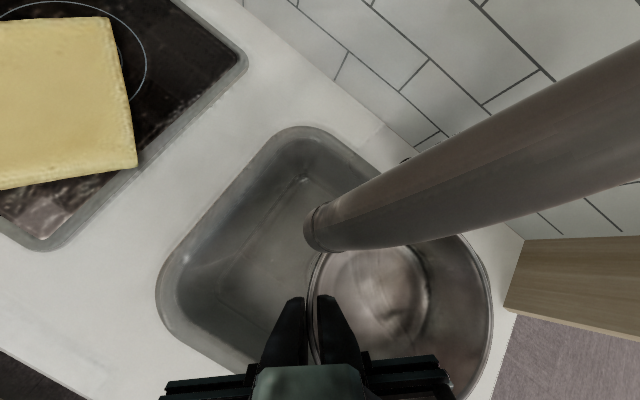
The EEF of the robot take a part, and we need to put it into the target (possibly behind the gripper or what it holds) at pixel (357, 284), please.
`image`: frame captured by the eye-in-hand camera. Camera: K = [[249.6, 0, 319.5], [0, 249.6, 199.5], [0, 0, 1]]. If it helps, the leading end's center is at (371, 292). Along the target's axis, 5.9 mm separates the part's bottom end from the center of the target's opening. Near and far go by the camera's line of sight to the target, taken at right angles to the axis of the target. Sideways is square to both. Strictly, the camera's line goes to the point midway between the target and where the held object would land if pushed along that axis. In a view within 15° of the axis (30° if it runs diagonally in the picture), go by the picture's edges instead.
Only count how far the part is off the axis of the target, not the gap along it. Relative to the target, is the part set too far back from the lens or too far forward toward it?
Too far back from the lens, 9.6 mm.
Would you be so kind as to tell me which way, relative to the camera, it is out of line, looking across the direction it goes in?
Away from the camera
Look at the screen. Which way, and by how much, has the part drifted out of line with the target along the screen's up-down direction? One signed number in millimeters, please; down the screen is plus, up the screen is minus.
+2.7 mm
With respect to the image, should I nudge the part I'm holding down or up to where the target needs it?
up
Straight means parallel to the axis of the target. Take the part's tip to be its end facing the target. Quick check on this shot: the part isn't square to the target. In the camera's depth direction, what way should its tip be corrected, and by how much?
Toward the camera, 3°
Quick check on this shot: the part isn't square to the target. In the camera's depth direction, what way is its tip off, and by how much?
Away from the camera, 3°
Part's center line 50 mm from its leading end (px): (407, 307)
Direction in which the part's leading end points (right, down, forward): [-0.22, 0.19, 0.96]
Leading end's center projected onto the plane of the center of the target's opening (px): (367, 291)
